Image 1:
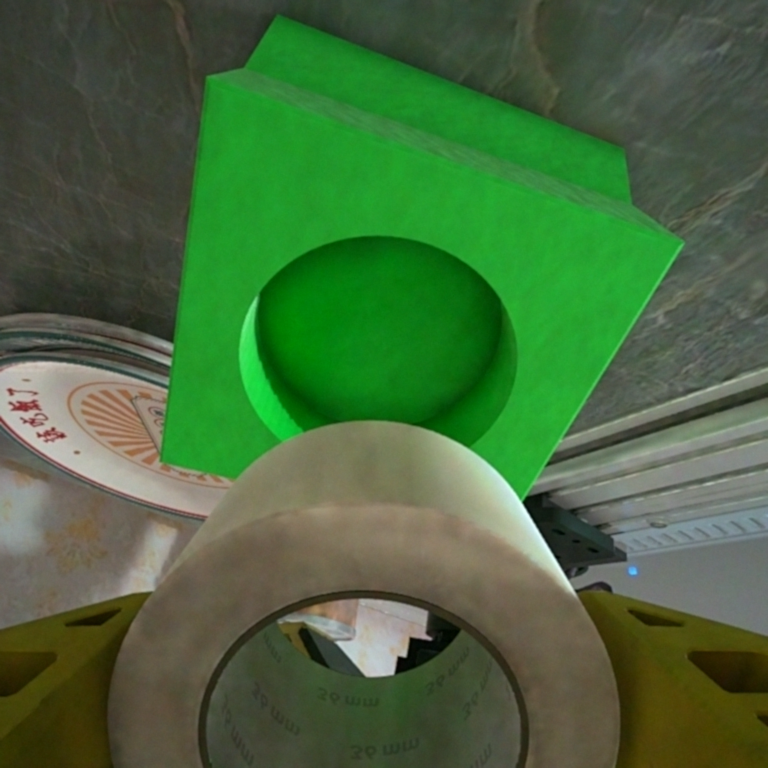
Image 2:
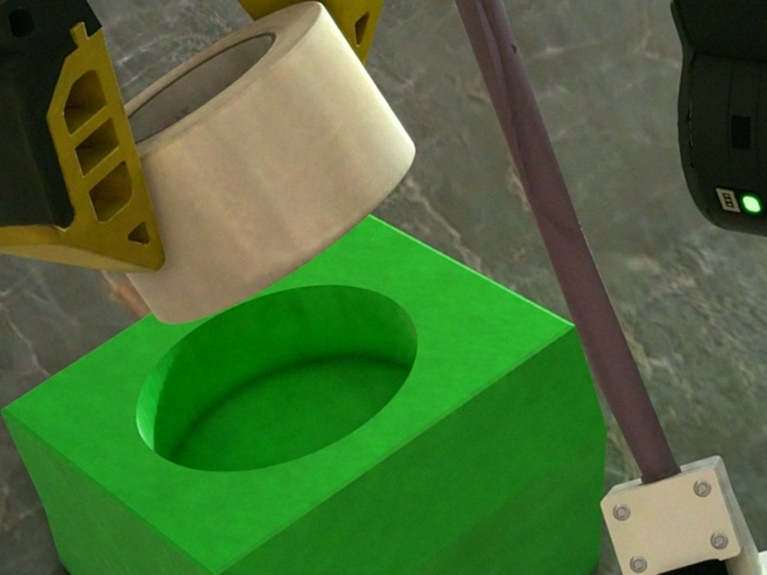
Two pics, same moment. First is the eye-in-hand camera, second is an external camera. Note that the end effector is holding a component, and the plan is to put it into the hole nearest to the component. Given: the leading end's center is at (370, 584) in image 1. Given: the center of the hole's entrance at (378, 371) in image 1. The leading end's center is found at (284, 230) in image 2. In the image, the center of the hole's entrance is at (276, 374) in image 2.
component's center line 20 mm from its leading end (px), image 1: (367, 654)
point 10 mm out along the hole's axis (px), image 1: (377, 394)
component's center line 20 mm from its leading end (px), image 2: (233, 154)
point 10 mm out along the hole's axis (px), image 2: (262, 340)
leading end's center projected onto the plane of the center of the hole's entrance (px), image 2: (344, 392)
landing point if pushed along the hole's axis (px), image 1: (376, 439)

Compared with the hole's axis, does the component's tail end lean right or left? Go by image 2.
left

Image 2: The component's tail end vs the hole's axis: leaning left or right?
left

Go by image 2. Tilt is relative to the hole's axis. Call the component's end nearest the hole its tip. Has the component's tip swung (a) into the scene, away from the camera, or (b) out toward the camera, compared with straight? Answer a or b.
b

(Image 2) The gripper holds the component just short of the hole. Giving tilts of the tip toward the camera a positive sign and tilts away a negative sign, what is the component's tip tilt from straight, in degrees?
+17°

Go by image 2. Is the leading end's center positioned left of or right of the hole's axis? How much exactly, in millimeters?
13.1 mm right

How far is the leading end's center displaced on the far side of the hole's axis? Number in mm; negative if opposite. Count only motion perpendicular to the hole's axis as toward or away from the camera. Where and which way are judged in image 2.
-16.5

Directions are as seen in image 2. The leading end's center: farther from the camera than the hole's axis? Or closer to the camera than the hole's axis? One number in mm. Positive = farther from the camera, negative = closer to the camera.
-16.5
